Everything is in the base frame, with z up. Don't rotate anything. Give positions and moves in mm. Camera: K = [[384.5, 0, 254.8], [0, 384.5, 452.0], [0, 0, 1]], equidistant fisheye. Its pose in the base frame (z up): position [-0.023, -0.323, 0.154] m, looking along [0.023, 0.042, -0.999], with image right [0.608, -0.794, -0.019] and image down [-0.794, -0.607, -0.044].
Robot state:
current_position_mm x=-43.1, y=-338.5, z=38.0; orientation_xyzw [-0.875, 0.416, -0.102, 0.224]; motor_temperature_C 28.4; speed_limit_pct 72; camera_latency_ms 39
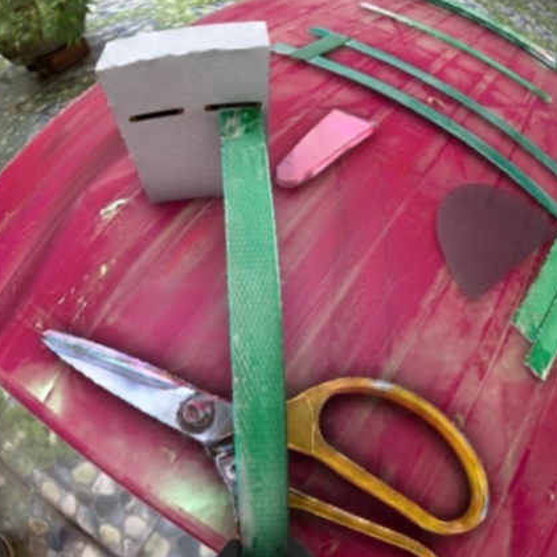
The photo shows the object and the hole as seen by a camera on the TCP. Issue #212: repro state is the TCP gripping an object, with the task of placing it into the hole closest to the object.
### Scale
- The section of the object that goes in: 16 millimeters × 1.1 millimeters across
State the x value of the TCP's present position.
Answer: -43.1 mm
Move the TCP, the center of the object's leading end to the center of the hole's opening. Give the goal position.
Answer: x=-43.6, y=-335.6, z=38.5
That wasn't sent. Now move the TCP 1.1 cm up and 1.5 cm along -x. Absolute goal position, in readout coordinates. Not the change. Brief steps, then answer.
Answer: Now at x=-43.1, y=-338.5, z=38.0
Move by x=-15.0, y=0.0, z=11.0
x: -43.1 - 15.0 = -58.1
y: -338.5 + 0.0 = -338.5
z: 38.0 + 11.0 = 49.0
Answer: x=-58.1, y=-338.5, z=49.0
